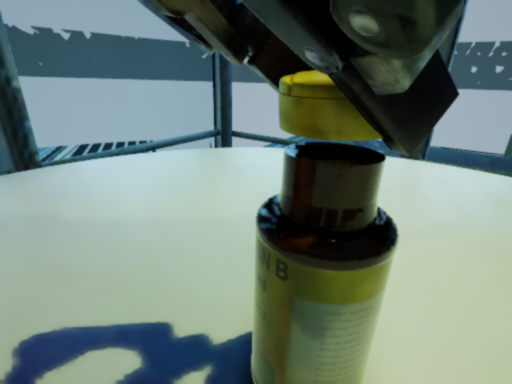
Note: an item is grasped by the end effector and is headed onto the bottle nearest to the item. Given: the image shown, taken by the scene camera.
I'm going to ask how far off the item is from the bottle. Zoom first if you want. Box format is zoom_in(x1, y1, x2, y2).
zoom_in(250, 40, 430, 220)
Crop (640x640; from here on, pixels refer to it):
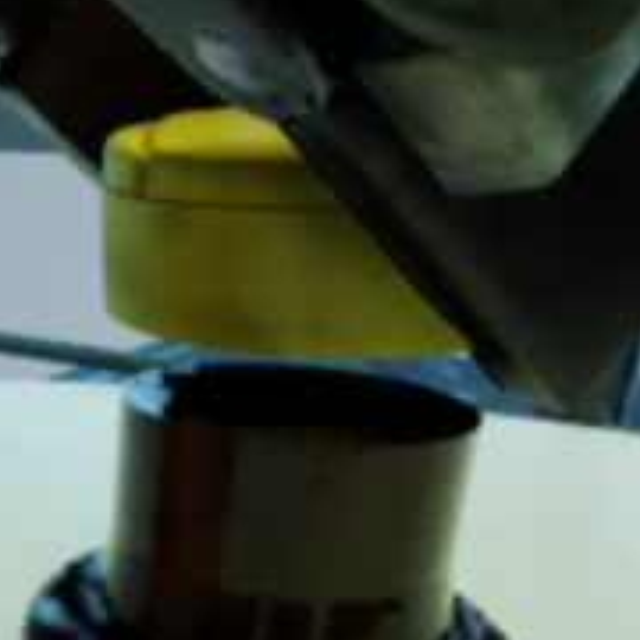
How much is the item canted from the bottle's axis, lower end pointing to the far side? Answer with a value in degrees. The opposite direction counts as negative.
+5
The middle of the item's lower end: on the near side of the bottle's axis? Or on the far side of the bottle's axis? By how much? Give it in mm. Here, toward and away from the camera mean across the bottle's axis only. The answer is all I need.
7.6 mm to the far side
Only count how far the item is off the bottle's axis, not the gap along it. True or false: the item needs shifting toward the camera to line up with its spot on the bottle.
True
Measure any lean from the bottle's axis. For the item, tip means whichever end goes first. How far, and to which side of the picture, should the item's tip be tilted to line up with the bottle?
2° to the left
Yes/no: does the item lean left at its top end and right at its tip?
yes
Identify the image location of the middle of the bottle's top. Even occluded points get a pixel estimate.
(294, 397)
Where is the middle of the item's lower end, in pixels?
(309, 302)
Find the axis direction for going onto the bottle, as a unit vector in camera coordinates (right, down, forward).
[-0.03, 0.93, 0.37]
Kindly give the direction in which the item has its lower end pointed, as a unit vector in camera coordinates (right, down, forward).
[0.03, 0.90, 0.44]
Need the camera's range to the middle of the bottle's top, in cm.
9.6 cm
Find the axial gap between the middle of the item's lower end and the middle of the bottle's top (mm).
7.7
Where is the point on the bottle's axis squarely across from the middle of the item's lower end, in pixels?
(305, 313)
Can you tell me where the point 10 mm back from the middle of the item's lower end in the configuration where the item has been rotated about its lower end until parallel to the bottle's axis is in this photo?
(323, 193)
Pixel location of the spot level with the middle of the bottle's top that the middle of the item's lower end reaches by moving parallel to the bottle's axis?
(298, 381)
